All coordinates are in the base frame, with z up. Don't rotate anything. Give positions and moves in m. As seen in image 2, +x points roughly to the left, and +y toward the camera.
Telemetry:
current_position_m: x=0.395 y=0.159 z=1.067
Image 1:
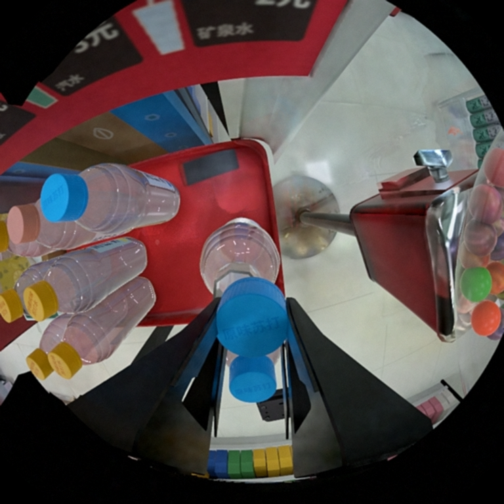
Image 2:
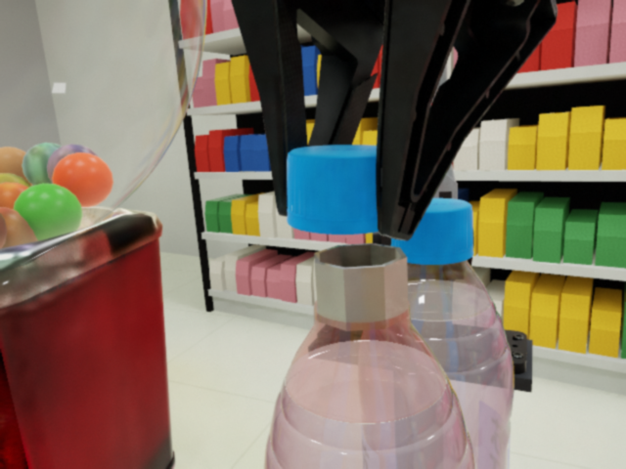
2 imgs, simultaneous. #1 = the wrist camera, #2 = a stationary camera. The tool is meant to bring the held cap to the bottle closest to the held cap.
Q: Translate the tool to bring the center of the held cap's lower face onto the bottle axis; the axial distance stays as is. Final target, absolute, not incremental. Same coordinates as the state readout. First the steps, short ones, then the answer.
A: Now at x=0.395 y=0.159 z=1.067
Move by x=-0.003 y=0.008 z=0.000
x: 0.395 - 0.003 = 0.392
y: 0.159 + 0.008 = 0.167
z: 1.067 + 0.000 = 1.067
So: x=0.392 y=0.167 z=1.067
